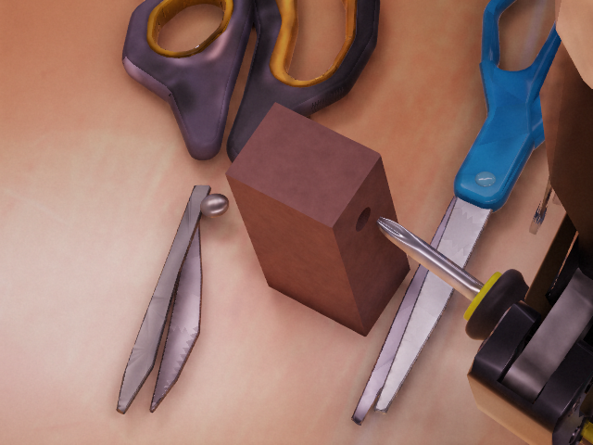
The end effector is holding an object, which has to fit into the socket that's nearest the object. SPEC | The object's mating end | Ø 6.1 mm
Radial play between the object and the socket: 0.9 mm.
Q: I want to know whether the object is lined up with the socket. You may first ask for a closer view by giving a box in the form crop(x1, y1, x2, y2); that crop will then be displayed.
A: crop(330, 170, 460, 300)
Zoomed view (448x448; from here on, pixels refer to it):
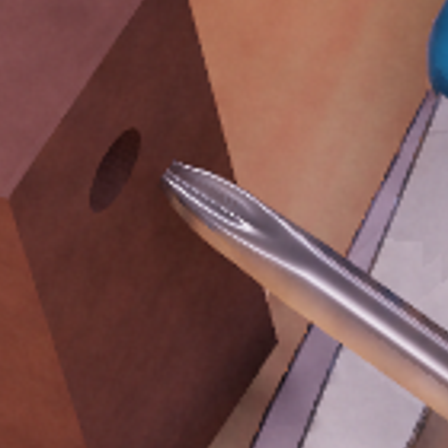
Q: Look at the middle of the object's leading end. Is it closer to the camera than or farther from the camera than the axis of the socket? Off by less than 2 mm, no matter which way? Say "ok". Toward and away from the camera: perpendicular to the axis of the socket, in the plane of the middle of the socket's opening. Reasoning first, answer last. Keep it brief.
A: Leading end at (166, 172), socket at (114, 170)
Gap along the axis ≈ 2.7 mm
Pushed straight in, it lands at (139, 159)
Its miss has a component of 17.2 px farther from the camera
Scale that way ≈ 4.02 px/mm
Offset = 17.2 / 4.02 = 4.3 mm
Answer: farther
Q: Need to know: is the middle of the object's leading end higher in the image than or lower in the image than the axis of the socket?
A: higher
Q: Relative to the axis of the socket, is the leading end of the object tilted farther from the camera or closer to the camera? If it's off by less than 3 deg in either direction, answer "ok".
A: closer
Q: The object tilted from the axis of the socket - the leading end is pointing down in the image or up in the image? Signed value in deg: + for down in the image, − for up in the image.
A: -10
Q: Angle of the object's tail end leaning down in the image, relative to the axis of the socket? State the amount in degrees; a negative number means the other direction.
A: 10
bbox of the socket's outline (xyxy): [89, 127, 140, 212]
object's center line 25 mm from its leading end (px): (404, 346)
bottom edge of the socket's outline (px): (93, 212)
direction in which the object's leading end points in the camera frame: [-0.80, -0.59, 0.14]
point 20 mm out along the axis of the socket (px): (316, 271)
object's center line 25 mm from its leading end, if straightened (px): (418, 298)
